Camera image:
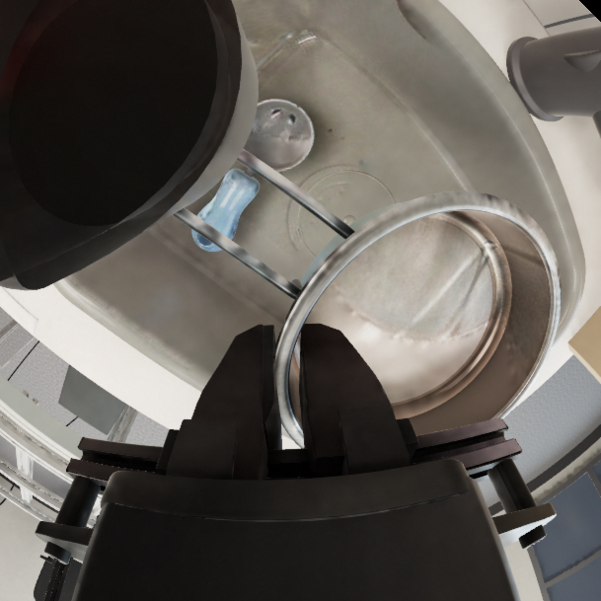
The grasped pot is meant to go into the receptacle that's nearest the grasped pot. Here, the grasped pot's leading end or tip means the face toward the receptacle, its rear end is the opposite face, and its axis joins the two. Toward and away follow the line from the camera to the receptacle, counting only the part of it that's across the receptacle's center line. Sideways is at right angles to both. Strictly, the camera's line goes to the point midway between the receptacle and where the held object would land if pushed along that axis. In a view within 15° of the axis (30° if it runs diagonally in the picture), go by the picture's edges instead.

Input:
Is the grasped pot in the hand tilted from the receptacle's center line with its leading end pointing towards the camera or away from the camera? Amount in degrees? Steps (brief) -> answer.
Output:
If it were straight, the grasped pot would be seen about 39° from end-on
It's seen about 39° from end-on
Its rear end leans 39 - 39 = 0°
=> 0°
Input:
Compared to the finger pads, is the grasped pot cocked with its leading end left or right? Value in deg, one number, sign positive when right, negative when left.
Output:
-2
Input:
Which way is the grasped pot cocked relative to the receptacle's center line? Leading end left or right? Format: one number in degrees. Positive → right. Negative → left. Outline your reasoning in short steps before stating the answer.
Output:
Leading end at (409, 324)
20 mm back along its center line: (433, 355)
If it were straight, that would be at (429, 358)
The difference has a component of 4.6 px right
At about 3.16 px/mm, that's 4.6 / 3.16 = 1.5 mm
Its rear end leans asin(1.5 / 20) = 4° that way, so its leading end points left
=> -4
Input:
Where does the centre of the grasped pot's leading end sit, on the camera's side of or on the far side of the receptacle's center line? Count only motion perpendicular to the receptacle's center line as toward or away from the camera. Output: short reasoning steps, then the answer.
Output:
Leading end at (409, 324), receptacle at (368, 263)
Gap along the axis ≈ 7.8 mm
Pushed straight in, it lands at (402, 313)
Its miss has a component of 60.8 px away from the camera
Scale that way ≈ 2.35 px/mm
Offset = 60.8 / 2.35 = 25.9 mm
=> Far side
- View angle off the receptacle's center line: 25°
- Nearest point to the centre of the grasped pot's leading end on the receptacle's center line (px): (374, 271)
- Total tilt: 4°
